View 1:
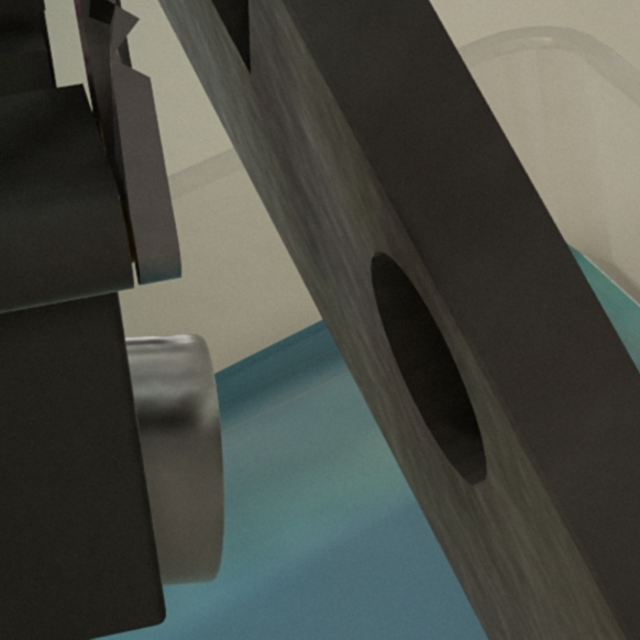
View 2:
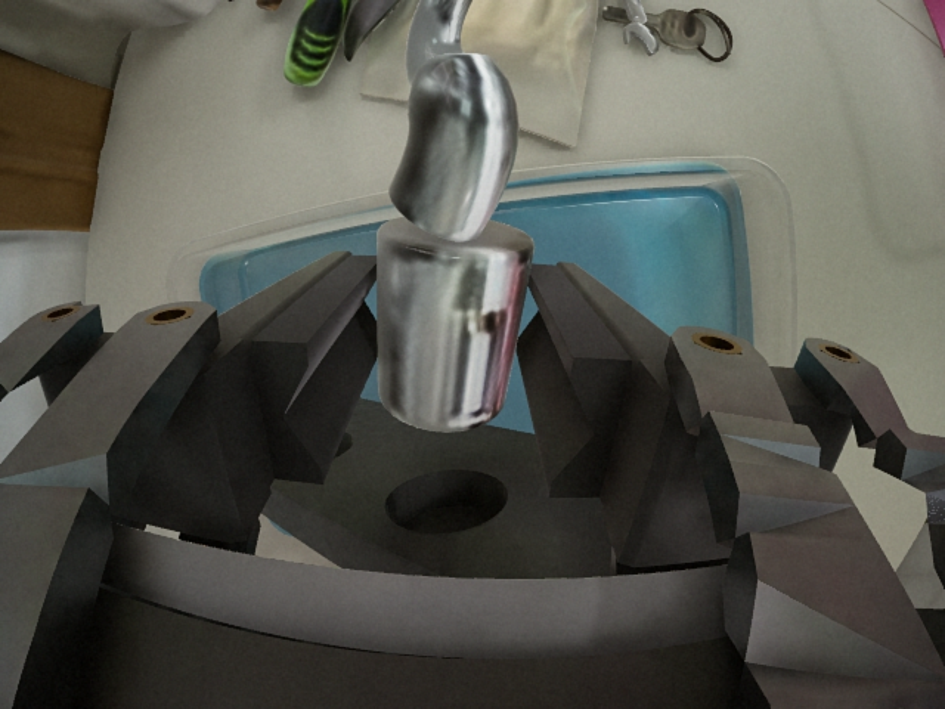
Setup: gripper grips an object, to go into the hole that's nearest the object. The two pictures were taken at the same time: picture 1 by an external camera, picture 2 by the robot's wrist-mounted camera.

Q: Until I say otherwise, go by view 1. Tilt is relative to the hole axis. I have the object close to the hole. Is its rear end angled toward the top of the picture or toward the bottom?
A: Top
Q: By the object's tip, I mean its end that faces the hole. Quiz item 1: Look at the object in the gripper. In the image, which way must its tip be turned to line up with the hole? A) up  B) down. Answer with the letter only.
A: A
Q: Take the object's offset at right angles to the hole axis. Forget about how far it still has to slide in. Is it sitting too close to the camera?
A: No
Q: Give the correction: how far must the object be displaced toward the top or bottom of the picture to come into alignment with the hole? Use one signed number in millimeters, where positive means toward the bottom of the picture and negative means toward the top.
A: +1.0 mm
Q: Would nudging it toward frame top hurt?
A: Yes
